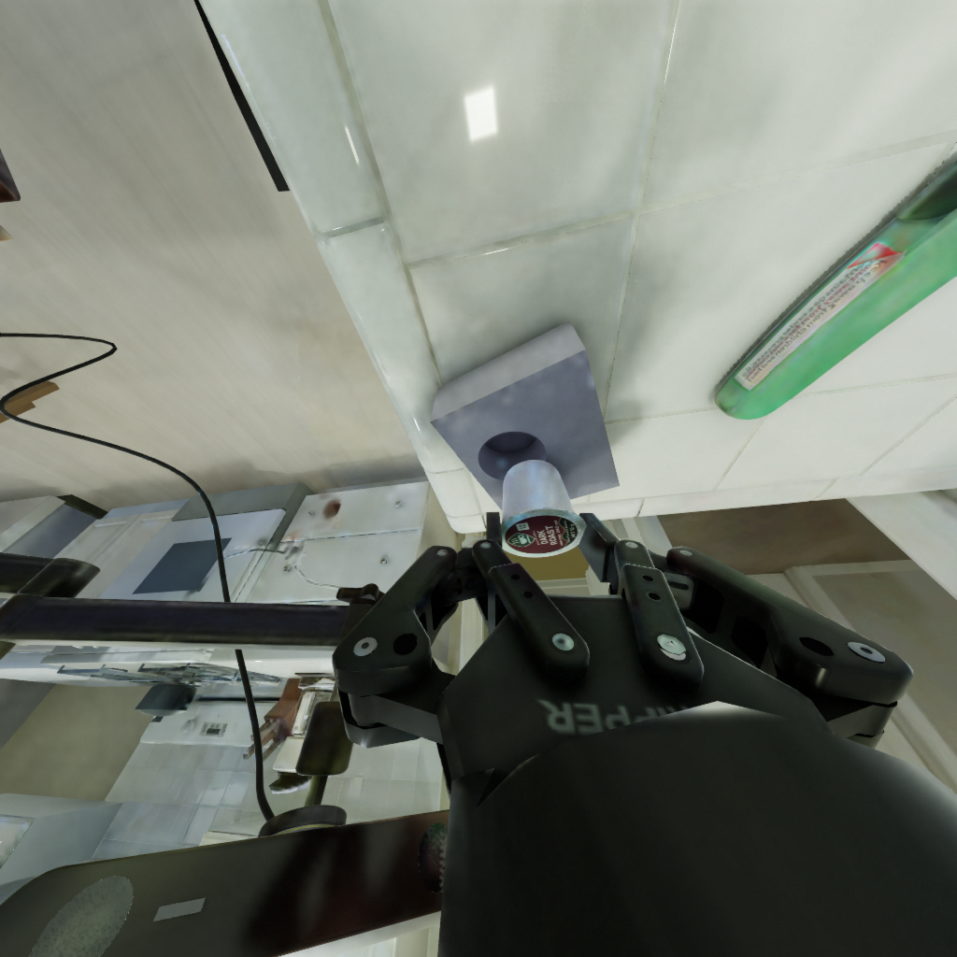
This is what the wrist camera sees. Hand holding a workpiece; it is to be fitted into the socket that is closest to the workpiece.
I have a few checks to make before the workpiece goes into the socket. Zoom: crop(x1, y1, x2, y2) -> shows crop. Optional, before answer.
crop(450, 390, 610, 550)
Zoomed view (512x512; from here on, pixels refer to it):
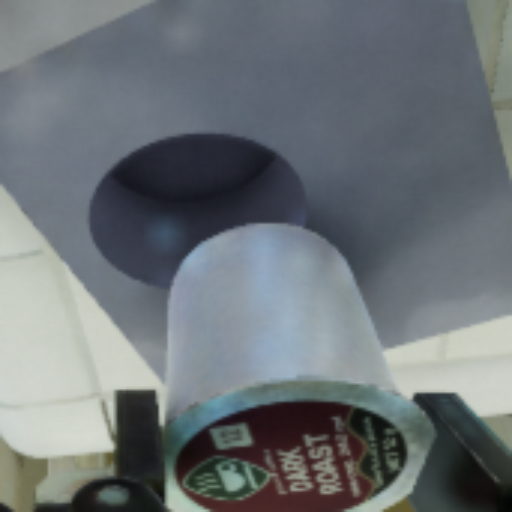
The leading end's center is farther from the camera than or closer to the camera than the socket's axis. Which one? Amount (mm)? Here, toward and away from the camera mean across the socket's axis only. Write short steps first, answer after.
Leading end at x=257, y=279, socket at x=196, y=218
Gap along the axis ≈ 0.4 mm
Pushed straight in, it lands at x=257, y=278
Its miss has a component of 66.1 px farther from the camera
Scale that way ≈ 3.35 px/mm
Offset = 66.1 / 3.35 = 19.7 mm
So: farther, 19.7 mm
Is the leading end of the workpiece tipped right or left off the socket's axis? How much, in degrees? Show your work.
Leading end at x=257, y=279
30 mm back along its center line: x=276, y=393
If it were straight, that would be at x=274, y=395
The difference has a component of 1.7 px right
At about 5.37 px/mm, that's 1.7 / 5.37 = 0.3 mm
Its tail end leans asin(0.3 / 30) = 1° that way, so its leading end points left
So: left, 1°
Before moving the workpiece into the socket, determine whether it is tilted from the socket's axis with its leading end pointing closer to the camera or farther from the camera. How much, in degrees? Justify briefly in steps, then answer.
Leading end at x=257, y=279
30 mm back along its center line: x=276, y=393
If it were straight, that would be at x=274, y=395
The difference has a component of 1.5 px closer to the camera
At about 2.99 px/mm, that's 1.5 / 2.99 = 0.5 mm
Its tail end leans asin(0.5 / 30) = 1° that way, so its leading end points farther from the camera
So: farther, 1°
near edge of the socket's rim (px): x=183, y=134
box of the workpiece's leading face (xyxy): [173, 218, 342, 332]
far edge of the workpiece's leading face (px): x=262, y=332
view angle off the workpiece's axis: 47°
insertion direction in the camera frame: [0.02, -0.74, 0.67]
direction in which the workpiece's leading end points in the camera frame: [0.01, -0.73, 0.69]
